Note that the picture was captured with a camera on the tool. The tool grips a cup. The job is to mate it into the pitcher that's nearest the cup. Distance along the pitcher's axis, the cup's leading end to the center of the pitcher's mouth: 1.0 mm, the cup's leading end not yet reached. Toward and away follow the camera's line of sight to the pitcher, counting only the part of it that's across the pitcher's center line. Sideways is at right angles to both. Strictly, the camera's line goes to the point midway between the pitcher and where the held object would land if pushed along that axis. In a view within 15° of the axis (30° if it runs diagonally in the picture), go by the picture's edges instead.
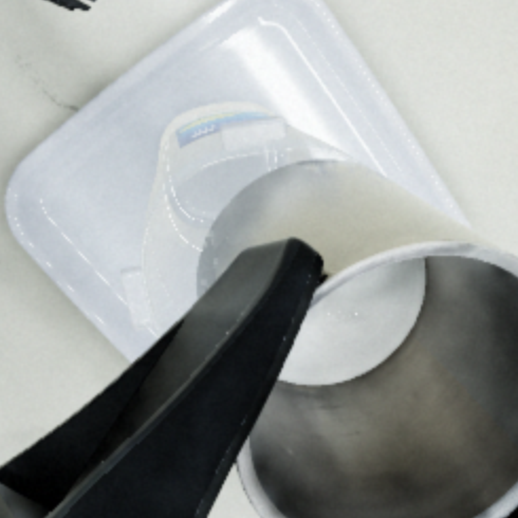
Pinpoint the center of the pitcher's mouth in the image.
[281, 280]
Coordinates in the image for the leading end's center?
[318, 279]
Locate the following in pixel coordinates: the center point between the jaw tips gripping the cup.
[425, 371]
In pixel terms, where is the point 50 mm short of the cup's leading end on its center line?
[373, 355]
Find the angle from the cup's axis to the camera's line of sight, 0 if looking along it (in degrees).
24°
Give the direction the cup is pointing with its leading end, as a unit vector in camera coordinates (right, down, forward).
[-0.30, -0.33, 0.90]
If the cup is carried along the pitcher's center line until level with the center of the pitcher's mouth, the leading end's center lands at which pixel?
[317, 278]
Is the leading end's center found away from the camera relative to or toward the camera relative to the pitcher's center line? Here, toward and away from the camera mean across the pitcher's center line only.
away
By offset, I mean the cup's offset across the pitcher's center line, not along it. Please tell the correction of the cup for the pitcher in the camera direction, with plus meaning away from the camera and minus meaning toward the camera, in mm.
-5 mm
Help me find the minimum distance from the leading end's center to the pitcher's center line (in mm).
10 mm
